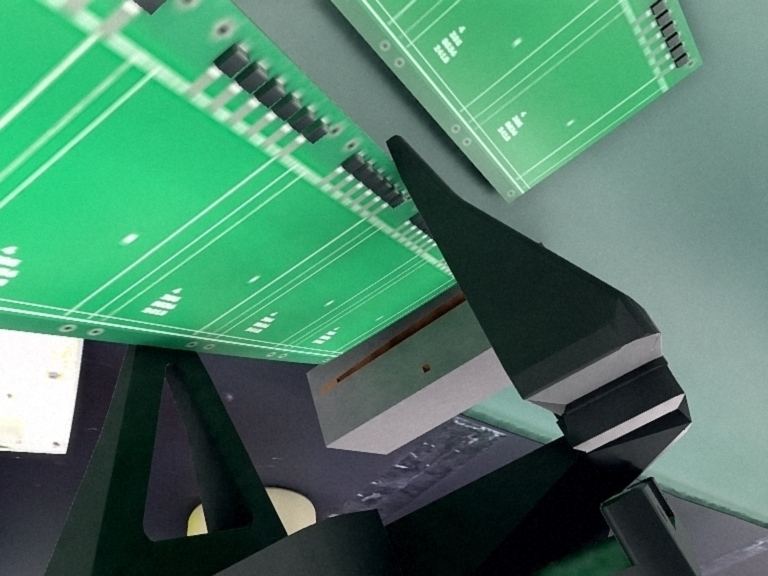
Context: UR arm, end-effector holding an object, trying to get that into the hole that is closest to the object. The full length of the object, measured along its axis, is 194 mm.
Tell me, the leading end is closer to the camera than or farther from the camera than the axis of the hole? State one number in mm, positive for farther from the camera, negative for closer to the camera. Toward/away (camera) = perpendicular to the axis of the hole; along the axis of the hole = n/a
2.4

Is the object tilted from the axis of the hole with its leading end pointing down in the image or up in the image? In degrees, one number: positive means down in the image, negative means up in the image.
-2

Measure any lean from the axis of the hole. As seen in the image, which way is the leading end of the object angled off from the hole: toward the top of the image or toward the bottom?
top

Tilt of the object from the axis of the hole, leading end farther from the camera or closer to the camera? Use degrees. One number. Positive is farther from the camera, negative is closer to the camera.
14

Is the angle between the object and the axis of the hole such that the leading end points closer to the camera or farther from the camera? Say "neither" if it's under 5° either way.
farther
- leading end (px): [404, 313]
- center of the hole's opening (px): [411, 330]
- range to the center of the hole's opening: 22.7 cm
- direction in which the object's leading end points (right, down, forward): [0.40, 0.18, 0.90]
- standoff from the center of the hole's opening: 5.7 mm
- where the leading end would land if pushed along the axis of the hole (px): [411, 317]
